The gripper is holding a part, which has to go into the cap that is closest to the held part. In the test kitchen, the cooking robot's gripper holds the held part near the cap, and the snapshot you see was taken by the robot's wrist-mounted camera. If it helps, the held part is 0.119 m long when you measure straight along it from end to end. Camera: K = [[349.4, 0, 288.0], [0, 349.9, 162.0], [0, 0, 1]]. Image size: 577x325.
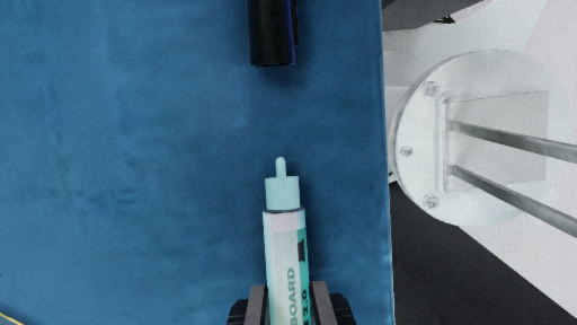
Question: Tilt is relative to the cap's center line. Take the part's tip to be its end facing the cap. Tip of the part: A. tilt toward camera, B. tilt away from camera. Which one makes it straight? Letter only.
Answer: A
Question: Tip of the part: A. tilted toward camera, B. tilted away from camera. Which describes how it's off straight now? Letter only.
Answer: B
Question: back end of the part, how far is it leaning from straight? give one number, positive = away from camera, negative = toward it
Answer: -12°
